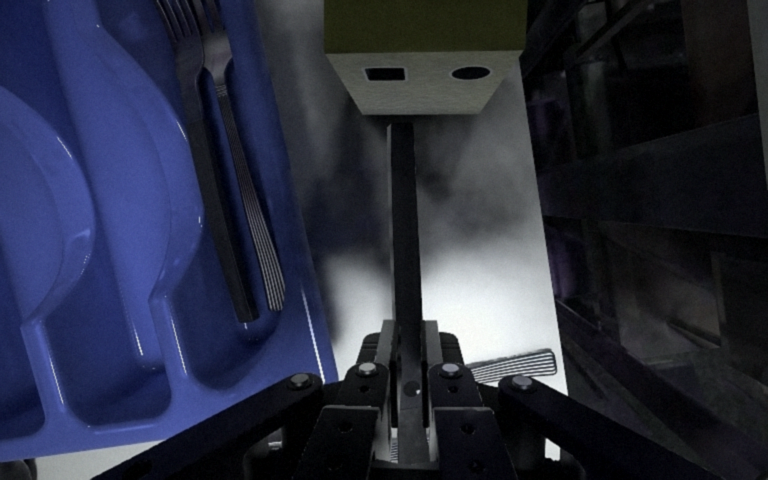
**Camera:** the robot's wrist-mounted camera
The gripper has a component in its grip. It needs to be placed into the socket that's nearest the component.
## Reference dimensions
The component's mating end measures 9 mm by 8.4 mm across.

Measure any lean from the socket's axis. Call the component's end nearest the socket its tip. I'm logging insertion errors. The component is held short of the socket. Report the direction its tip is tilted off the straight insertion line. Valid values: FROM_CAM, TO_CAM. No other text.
TO_CAM
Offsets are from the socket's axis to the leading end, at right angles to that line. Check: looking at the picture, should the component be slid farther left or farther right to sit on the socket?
Farther left
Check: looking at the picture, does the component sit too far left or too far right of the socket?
Too far right
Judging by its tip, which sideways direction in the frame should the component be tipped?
Right
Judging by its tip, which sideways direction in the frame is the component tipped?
Left
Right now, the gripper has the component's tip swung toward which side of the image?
Left
